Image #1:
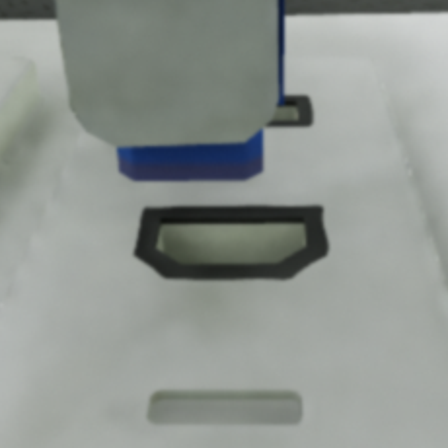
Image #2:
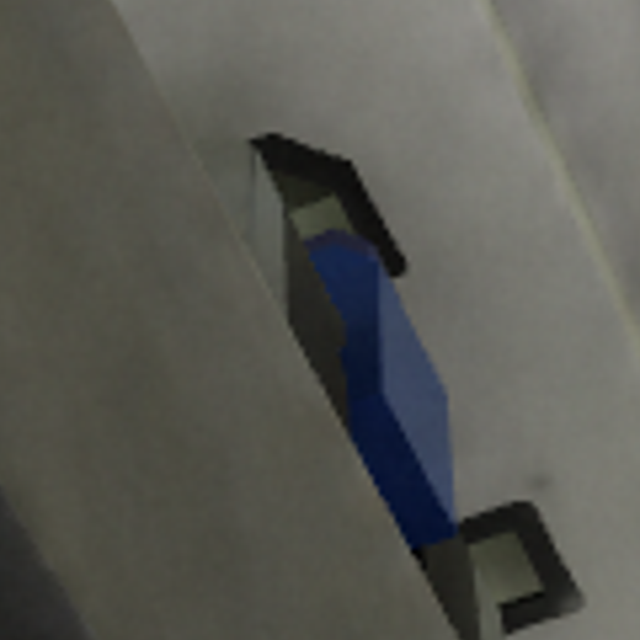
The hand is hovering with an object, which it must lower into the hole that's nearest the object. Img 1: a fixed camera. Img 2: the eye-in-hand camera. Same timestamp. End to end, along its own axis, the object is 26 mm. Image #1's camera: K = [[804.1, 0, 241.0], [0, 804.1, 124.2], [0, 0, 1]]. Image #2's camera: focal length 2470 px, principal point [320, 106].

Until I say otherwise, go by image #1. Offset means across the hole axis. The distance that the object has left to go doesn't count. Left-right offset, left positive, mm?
4 mm
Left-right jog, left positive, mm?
-4 mm
